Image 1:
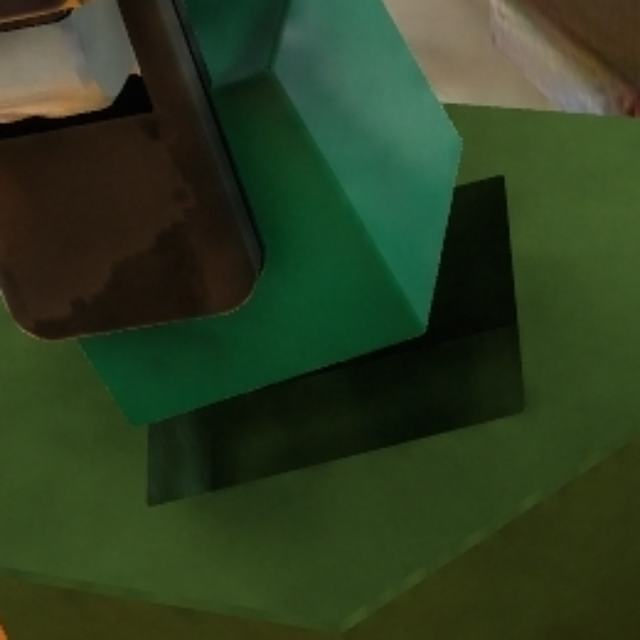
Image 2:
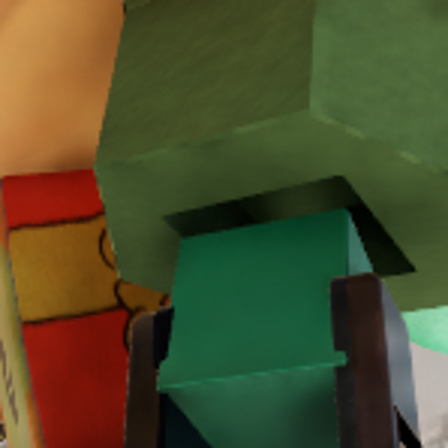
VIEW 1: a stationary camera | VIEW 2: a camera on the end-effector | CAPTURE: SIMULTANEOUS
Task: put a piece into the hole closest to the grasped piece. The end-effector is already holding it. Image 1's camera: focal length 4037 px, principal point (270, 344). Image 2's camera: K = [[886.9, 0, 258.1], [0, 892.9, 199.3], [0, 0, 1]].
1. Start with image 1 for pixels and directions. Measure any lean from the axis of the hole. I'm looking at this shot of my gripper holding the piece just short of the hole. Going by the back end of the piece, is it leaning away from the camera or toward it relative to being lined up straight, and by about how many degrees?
Away from the camera, 7°

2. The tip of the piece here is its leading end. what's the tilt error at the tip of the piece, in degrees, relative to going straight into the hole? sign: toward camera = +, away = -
+7°

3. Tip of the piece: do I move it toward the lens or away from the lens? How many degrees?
Away from the lens, 7°

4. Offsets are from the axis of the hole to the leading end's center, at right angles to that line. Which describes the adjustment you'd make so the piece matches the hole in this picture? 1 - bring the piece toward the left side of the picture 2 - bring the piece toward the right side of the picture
2

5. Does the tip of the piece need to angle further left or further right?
Further left

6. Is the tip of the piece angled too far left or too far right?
Too far right

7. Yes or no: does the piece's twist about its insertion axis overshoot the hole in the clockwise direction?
Yes

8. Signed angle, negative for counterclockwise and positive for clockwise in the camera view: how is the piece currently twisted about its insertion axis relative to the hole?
8°
